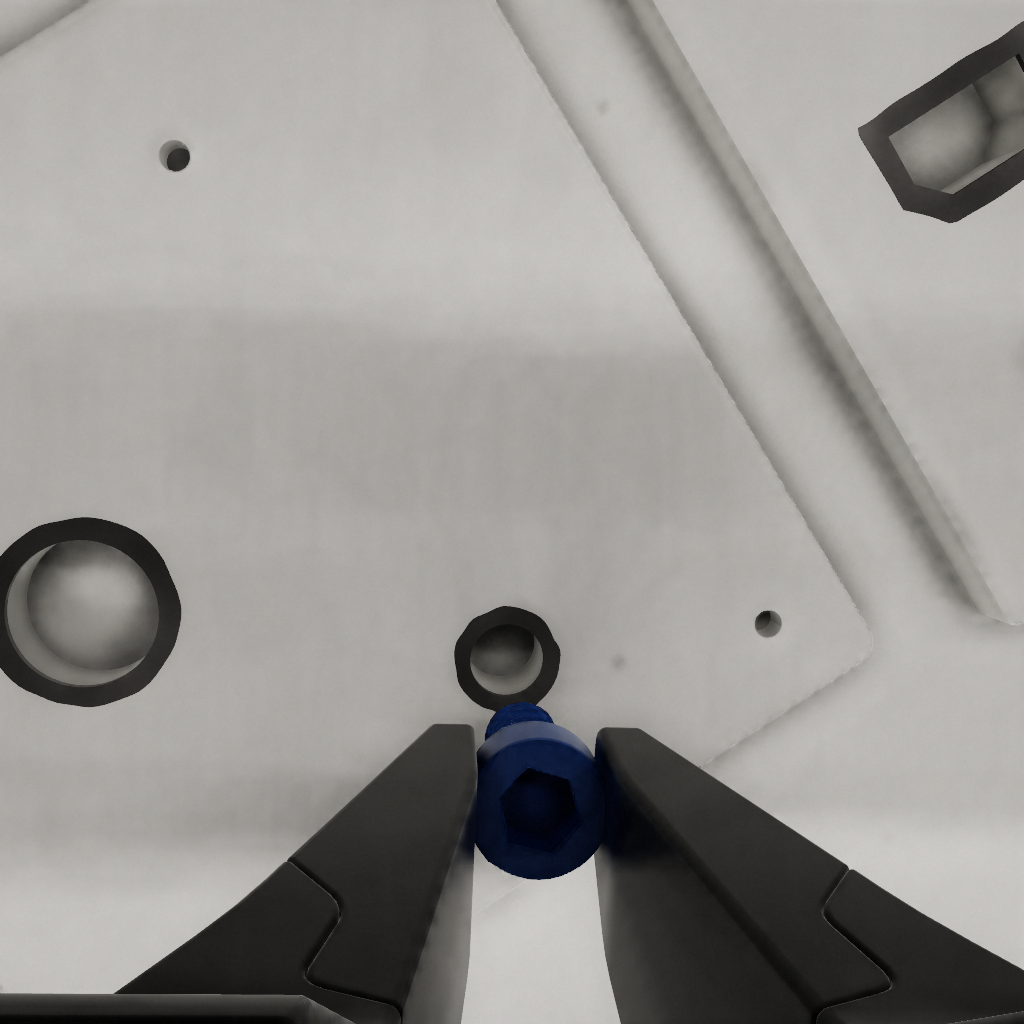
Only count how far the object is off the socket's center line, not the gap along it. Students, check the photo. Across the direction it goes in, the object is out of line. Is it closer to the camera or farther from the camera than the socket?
Farther

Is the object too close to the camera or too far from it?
Too far

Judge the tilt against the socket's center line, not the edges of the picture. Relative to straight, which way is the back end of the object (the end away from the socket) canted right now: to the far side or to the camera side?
Camera side

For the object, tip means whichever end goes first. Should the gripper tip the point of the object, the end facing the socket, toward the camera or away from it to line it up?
Toward the camera
